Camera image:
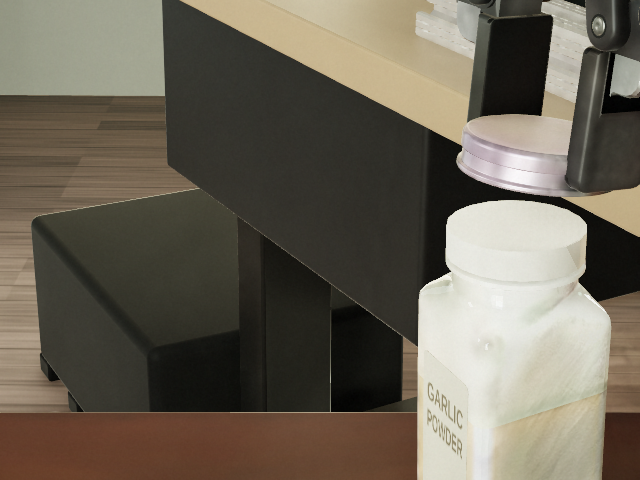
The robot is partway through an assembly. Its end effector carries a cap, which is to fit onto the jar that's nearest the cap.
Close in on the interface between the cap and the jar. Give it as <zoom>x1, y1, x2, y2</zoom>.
<zoom>330, 40, 640, 350</zoom>
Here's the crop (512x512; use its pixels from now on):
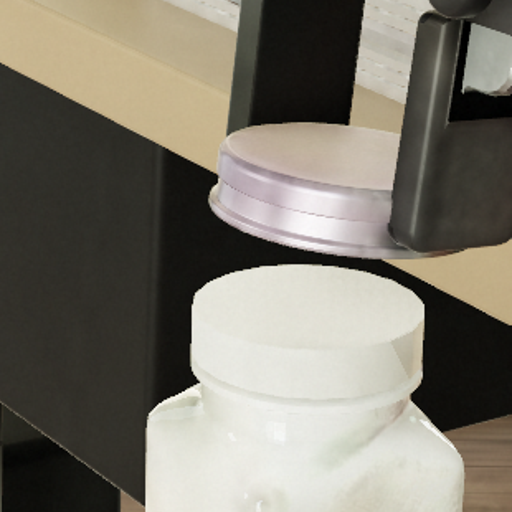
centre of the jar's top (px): [308, 305]
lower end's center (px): [343, 219]
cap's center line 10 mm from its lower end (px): [350, 160]
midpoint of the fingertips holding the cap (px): [365, 216]
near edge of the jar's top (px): [305, 350]
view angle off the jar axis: 68°
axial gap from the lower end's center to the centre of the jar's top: 16.6 mm
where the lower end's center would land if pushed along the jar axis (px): [339, 313]

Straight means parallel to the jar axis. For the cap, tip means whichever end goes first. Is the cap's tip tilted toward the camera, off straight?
Yes.

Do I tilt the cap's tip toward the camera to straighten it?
No.

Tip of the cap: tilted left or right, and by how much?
Left by 4°

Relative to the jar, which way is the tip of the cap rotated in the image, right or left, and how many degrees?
Left, 4 degrees

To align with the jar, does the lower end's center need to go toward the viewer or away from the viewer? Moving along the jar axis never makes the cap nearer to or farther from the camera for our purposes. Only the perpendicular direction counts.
away

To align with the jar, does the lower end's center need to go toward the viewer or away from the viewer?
away

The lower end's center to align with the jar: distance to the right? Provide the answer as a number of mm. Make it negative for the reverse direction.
-5.2
